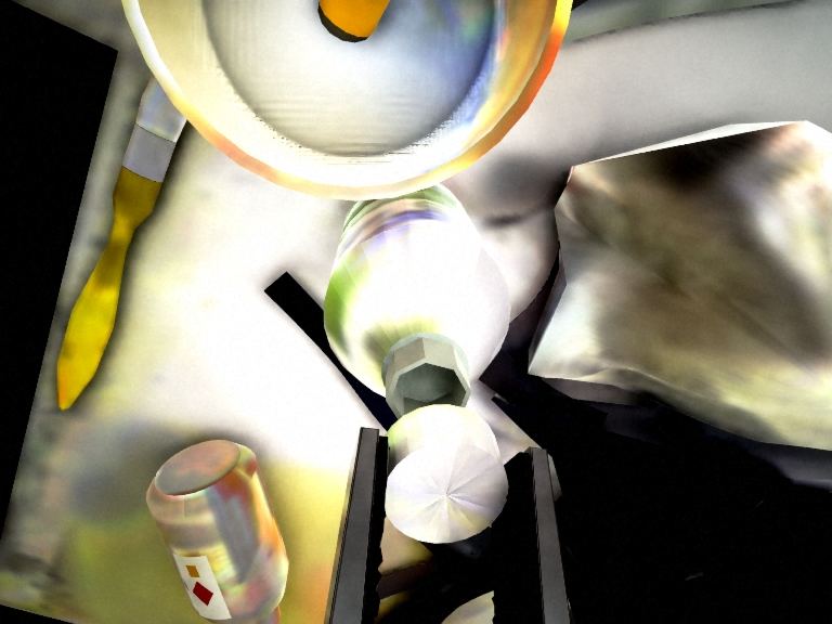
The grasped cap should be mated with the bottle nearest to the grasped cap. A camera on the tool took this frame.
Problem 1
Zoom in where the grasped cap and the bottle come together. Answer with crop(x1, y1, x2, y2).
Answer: crop(340, 300, 590, 550)
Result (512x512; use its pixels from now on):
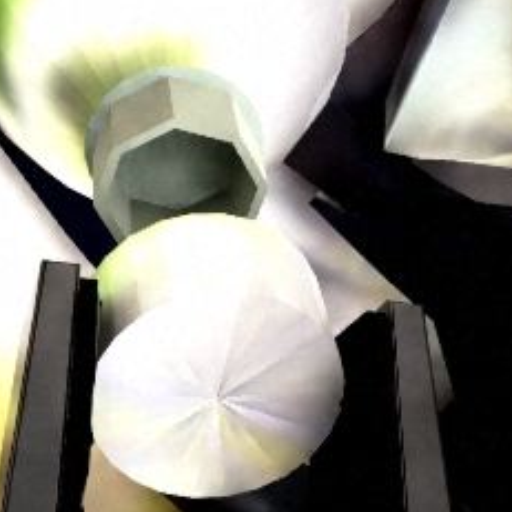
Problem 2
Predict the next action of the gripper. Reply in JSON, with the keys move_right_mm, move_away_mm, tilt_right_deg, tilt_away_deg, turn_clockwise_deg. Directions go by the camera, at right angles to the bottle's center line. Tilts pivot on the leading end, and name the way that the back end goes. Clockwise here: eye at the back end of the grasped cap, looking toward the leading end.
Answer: {"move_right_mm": -0.5, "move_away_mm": -4.4, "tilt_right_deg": -3, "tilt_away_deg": 0, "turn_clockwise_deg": 0}
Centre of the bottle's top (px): (180, 196)
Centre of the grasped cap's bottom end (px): (198, 305)
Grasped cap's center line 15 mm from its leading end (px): (215, 390)
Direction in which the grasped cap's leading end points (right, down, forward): [-0.09, -0.39, 0.92]
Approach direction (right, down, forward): [-0.04, -0.39, 0.92]
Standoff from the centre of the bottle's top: 17.8 mm
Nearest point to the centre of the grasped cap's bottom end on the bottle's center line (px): (190, 275)
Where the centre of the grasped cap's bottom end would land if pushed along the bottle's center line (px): (187, 223)
